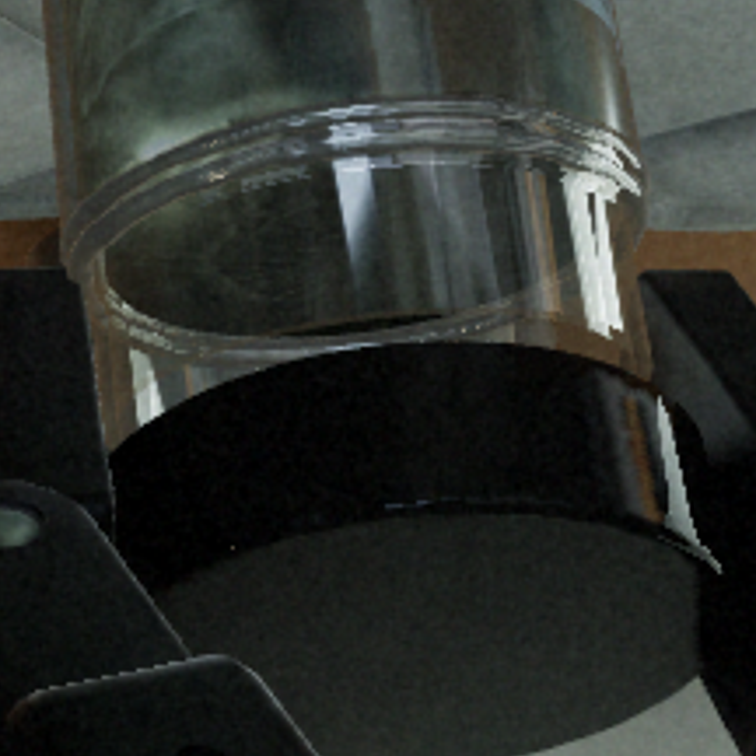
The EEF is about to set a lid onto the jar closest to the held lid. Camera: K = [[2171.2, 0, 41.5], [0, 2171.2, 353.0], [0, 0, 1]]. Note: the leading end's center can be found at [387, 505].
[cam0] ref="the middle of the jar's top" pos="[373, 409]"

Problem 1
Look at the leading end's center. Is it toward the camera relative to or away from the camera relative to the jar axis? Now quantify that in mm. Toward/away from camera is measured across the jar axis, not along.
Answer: Away, 0.8 mm
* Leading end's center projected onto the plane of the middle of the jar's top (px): [375, 412]
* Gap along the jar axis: 7.2 mm
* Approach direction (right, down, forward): [-0.07, -0.94, 0.34]
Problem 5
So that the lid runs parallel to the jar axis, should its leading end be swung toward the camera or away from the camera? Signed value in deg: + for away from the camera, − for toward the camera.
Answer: -12.6
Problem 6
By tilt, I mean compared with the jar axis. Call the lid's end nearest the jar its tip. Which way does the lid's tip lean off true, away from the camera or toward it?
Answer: Away
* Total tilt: 12.7 degrees
